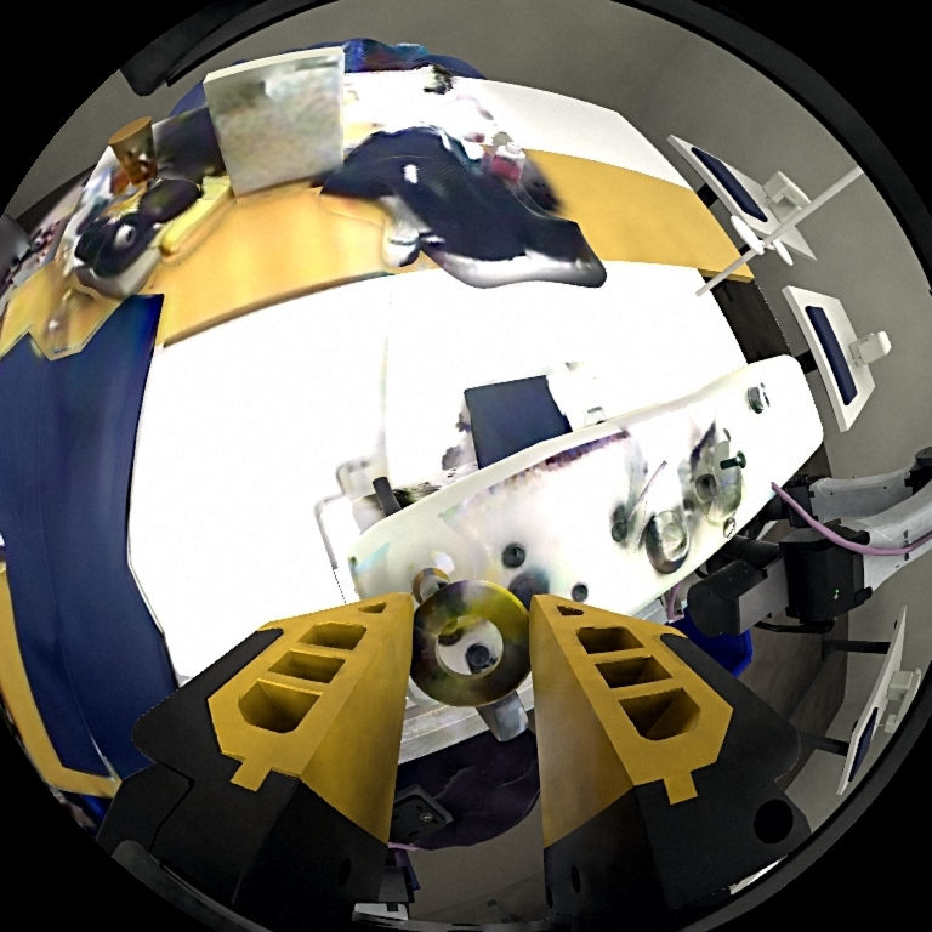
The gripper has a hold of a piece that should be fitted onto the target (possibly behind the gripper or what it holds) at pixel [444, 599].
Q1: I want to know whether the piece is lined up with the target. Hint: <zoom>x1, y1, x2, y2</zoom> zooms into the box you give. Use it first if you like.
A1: <zoom>380, 560, 580, 760</zoom>
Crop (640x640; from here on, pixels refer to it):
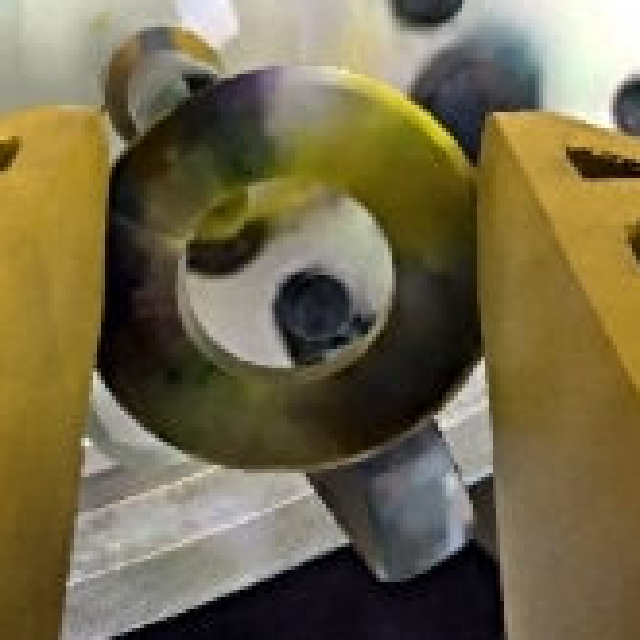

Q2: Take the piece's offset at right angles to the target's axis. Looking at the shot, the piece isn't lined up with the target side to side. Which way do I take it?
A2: Left

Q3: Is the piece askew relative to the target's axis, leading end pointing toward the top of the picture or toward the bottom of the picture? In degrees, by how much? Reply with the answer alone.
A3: down, 3 degrees

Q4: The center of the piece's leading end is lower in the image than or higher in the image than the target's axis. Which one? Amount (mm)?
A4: lower, 10.1 mm

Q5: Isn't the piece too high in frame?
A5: No

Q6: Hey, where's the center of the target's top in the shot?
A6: (205, 129)

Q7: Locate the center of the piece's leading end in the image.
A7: (283, 268)

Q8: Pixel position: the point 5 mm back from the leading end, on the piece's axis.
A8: (282, 282)

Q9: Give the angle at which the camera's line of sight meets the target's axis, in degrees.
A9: 14 degrees

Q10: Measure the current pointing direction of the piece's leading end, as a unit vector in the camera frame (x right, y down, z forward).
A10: [0.03, 0.26, 0.97]

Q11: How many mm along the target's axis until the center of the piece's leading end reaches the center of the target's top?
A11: Unclear from nearly end-on: roughly 5 to 18 mm. A side view would settle it.

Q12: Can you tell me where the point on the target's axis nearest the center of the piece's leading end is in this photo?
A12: (241, 159)

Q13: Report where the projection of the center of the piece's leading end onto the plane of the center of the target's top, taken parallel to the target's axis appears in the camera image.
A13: (242, 225)

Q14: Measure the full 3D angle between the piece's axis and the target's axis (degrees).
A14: 16 degrees
